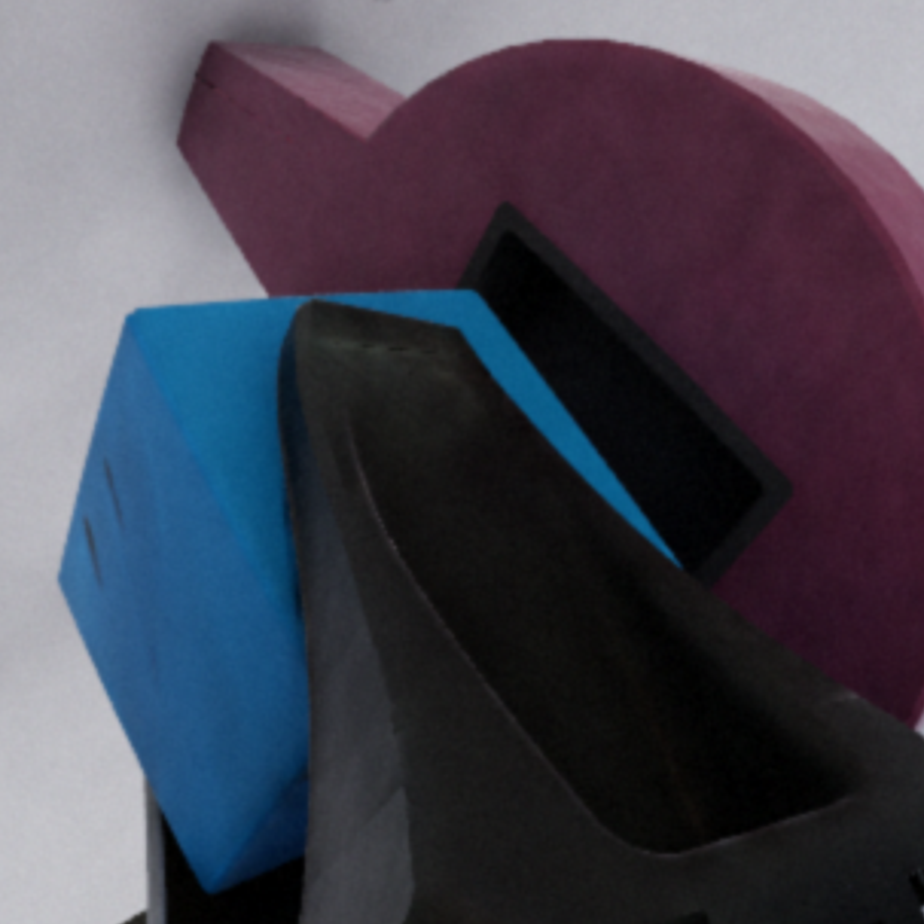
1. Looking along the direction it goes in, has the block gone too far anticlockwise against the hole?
No
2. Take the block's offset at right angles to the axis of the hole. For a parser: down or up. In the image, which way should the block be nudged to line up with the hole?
up
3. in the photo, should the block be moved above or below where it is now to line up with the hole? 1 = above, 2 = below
1
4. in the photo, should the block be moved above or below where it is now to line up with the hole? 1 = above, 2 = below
1
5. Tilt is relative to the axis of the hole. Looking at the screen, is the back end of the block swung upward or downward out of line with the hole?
upward
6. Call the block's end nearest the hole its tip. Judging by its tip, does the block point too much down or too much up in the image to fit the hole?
down
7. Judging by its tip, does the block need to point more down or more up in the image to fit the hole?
up
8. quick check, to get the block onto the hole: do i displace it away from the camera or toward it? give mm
toward the camera, 2 mm
